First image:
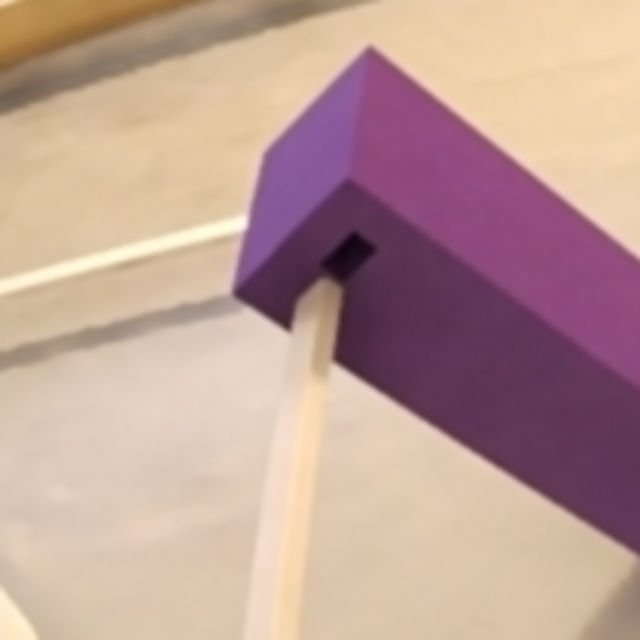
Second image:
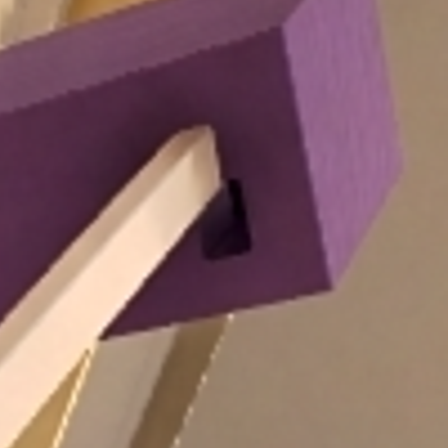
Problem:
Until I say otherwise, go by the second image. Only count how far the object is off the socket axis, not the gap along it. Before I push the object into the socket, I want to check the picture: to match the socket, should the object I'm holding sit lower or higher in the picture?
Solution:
lower
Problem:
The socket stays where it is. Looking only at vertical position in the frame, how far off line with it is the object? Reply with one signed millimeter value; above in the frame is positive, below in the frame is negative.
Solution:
+5.3 mm
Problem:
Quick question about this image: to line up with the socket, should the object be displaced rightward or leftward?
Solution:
It should be displaced rightward.
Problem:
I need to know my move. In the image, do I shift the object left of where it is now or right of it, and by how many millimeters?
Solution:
Right of it, 3.7 mm
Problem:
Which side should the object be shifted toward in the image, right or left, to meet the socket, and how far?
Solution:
Right, 3.7 mm
